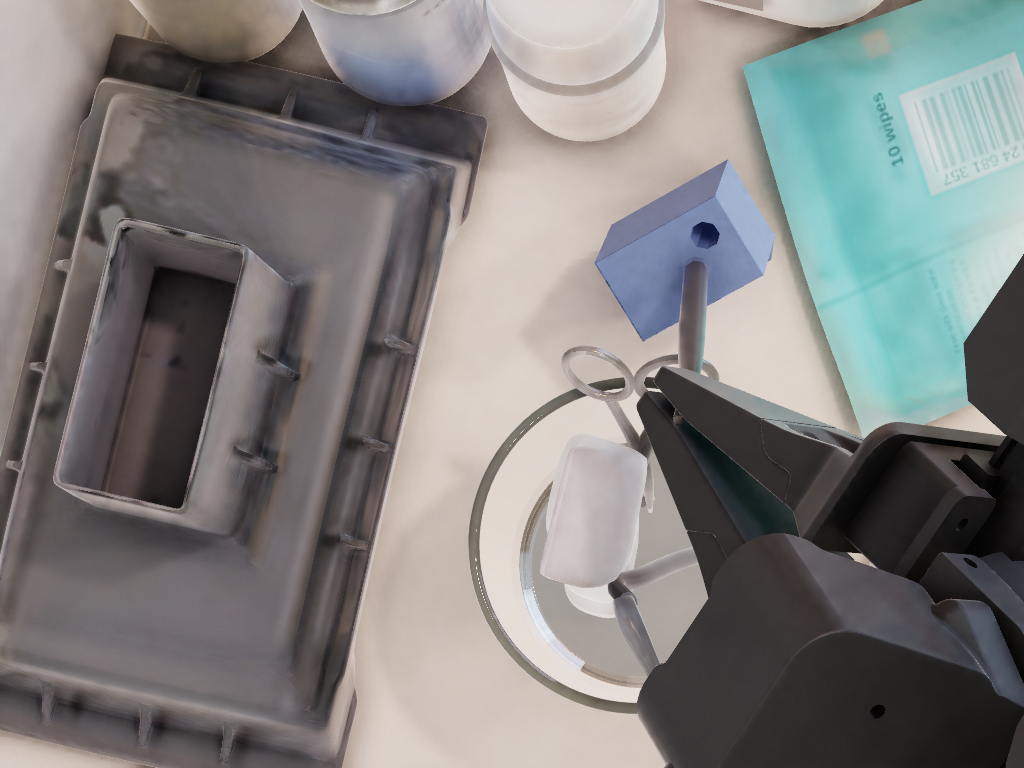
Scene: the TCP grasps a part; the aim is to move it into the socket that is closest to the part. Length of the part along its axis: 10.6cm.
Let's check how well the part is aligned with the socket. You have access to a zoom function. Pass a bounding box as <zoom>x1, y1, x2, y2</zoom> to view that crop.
<zoom>630, 180, 760, 310</zoom>
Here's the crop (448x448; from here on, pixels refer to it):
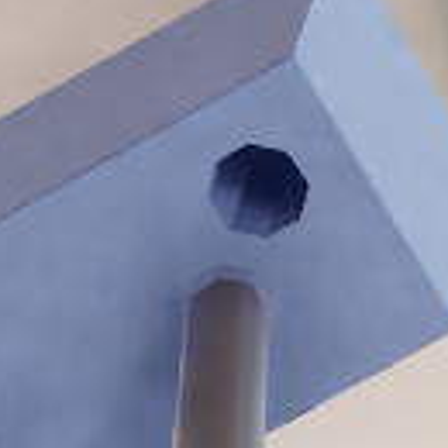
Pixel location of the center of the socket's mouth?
(258, 190)
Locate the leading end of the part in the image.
(226, 299)
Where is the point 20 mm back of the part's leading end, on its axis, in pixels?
(218, 389)
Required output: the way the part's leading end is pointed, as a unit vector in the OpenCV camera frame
[0.08, -0.33, 0.94]
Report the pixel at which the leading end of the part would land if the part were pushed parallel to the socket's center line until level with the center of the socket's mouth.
(232, 283)
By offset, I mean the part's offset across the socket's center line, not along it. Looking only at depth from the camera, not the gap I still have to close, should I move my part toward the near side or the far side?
Toward the near side.
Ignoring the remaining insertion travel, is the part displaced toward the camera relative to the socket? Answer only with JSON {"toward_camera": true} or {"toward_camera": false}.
{"toward_camera": false}
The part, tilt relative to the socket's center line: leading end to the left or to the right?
Left
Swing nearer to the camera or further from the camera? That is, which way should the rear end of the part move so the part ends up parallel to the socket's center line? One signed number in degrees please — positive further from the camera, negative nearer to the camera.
-1
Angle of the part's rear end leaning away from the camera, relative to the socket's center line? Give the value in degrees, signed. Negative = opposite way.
1
